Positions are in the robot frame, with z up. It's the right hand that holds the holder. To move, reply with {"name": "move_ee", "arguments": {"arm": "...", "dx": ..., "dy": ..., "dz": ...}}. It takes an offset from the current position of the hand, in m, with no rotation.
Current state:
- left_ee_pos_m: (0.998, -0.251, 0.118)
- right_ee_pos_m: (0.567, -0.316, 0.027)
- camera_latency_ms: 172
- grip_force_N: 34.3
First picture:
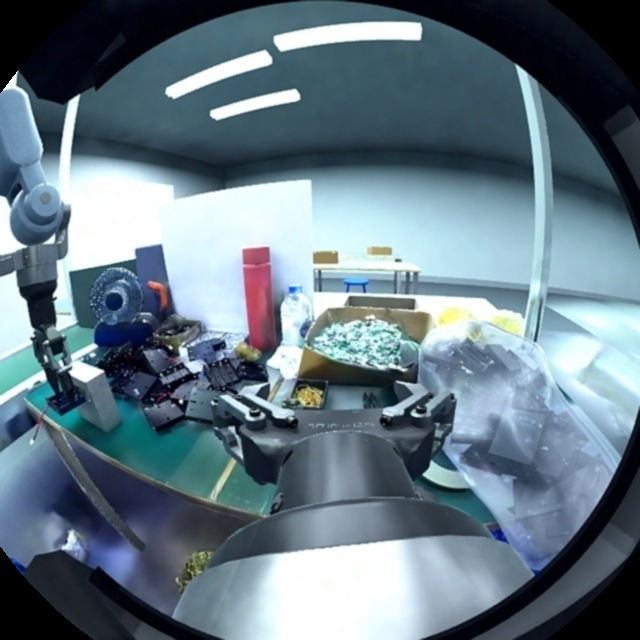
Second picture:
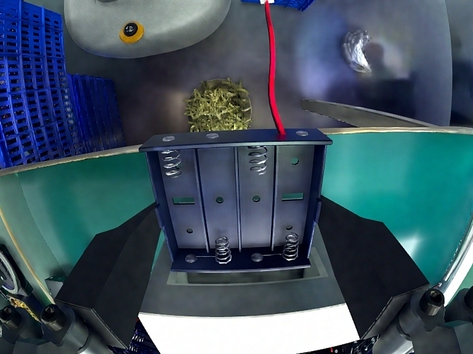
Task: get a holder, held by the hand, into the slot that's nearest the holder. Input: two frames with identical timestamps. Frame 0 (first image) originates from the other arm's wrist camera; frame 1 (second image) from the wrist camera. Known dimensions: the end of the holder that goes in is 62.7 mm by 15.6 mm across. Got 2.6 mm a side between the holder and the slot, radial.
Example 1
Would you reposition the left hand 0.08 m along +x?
{"name": "move_ee", "arguments": {"arm": "left", "dx": 0.080, "dy": 0.000, "dz": 0.000}}
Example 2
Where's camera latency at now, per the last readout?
172 ms
